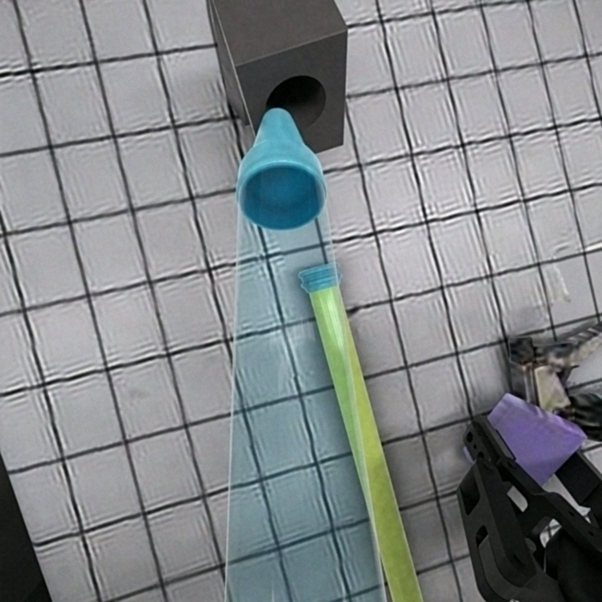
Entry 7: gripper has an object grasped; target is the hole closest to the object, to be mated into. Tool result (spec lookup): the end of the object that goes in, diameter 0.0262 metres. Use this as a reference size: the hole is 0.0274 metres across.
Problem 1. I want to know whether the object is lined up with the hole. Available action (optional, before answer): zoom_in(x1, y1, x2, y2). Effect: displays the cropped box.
zoom_in(150, 20, 440, 310)
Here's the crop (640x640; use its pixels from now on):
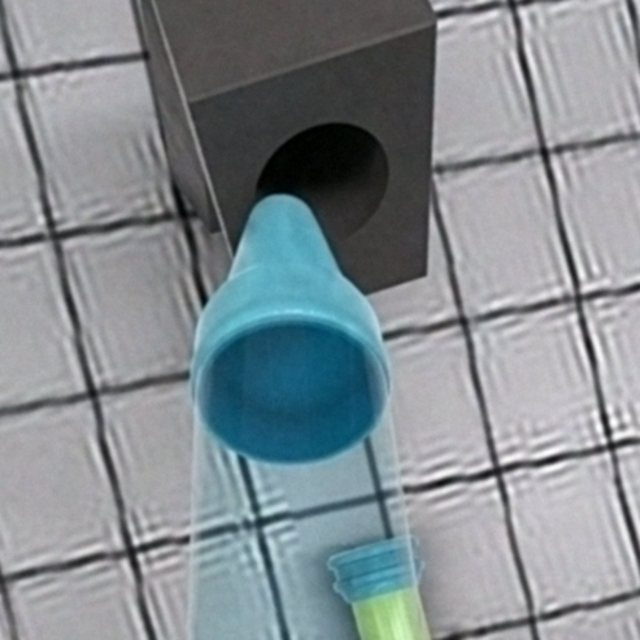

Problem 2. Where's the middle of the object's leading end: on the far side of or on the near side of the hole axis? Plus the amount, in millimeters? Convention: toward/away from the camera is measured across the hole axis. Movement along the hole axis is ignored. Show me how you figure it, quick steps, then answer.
Leading end at [281, 225], hole at [322, 191]
Gap along the axis ≈ 8.6 mm
Pushed straight in, it lands at [269, 191]
Its miss has a component of 22.6 px to the near side
Scale that way ≈ 4.36 px/mm
Offset = 22.6 / 4.36 = 5.2 mm
Final answer: Near side, 5.2 mm

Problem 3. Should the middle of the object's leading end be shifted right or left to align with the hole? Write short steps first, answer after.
Leading end at [281, 225], hole at [322, 191]
Gap along the axis ≈ 8.6 mm
Pushed straight in, it lands at [269, 191]
Its miss has a component of 49.4 px left
Scale that way ≈ 5.25 px/mm
Offset = 49.4 / 5.25 = 9.4 mm
Final answer: Right

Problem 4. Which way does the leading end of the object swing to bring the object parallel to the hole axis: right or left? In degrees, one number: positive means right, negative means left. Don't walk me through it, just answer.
-9

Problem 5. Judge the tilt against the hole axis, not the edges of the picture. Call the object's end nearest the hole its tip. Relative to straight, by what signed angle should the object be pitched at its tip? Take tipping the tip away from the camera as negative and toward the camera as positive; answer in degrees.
+14°

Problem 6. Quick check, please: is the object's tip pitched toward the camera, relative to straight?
No
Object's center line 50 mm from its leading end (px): [293, 419]
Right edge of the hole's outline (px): [388, 160]
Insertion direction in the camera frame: [-0.29, -0.91, 0.30]
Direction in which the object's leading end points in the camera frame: [-0.07, -0.87, 0.49]
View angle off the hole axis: 43°
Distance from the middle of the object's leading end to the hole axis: 10.7 mm
